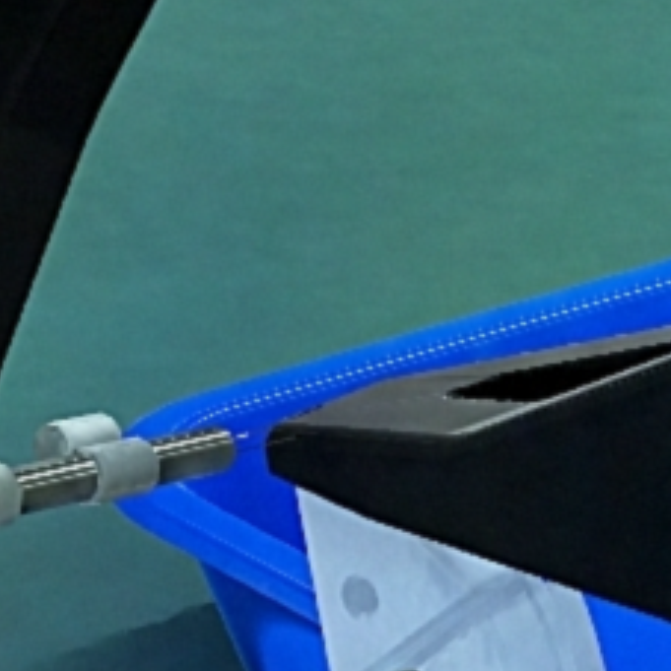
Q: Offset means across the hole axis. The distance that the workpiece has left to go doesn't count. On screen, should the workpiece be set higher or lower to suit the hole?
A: lower
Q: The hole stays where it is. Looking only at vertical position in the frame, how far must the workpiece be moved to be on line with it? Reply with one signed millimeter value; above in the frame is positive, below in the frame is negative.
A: -13.4 mm
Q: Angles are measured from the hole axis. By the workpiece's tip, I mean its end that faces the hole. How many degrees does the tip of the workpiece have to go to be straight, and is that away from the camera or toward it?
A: 3°, toward the camera
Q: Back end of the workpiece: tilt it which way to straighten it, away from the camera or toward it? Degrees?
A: Away from the camera, 3°
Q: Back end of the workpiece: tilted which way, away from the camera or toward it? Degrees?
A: Toward the camera, 3°
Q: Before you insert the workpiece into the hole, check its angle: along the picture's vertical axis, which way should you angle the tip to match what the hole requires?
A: Up
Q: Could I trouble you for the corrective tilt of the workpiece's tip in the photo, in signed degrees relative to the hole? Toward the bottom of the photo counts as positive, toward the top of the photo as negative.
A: -7°
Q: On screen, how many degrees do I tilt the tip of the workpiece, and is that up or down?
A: 7°, up
